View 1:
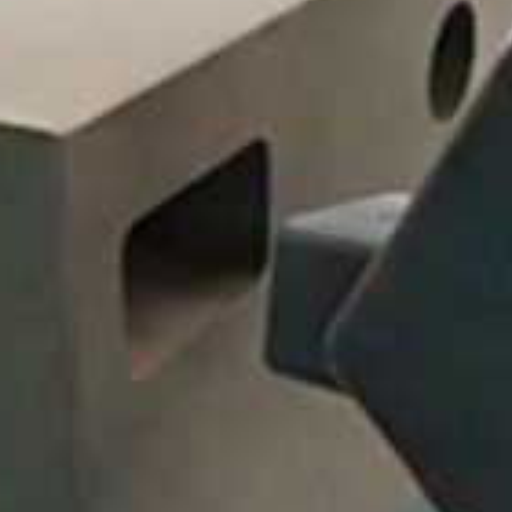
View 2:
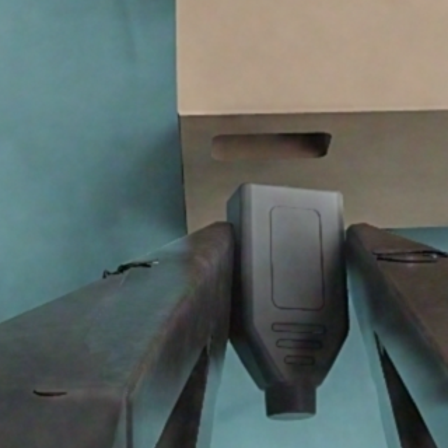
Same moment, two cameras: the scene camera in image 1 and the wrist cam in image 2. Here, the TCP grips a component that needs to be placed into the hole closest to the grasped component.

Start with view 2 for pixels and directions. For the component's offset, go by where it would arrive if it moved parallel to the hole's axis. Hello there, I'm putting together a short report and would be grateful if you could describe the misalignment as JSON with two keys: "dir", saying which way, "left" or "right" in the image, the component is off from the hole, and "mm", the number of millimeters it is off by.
{"dir": "right", "mm": 2}
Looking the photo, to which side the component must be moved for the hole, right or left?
Left
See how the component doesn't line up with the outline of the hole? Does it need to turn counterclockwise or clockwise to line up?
counterclockwise
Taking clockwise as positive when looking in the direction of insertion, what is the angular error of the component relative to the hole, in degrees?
15°
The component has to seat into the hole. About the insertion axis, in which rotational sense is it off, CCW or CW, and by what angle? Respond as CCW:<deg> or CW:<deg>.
CW:15
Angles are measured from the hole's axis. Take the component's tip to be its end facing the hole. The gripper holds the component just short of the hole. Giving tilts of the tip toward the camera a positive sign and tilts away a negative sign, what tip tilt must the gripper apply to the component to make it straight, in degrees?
+3°
